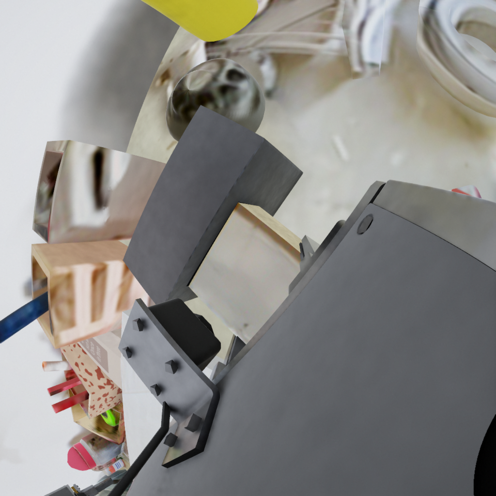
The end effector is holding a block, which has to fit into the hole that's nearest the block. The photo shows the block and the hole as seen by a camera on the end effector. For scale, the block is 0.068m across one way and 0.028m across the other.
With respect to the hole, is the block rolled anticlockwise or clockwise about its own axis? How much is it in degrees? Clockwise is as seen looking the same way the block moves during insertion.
anticlockwise, 2 degrees

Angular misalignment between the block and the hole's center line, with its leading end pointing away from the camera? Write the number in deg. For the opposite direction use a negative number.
+1

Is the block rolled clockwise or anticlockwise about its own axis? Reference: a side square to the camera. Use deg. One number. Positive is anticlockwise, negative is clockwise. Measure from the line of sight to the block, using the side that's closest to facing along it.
+25

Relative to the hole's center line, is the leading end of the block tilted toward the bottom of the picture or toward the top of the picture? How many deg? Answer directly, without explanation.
0 degrees
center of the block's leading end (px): [223, 246]
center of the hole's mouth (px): [222, 246]
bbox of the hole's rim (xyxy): [186, 201, 258, 286]
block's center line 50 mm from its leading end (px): [278, 296]
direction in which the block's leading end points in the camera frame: [-0.71, -0.62, 0.33]
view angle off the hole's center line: 66 degrees

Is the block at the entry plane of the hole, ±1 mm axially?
yes
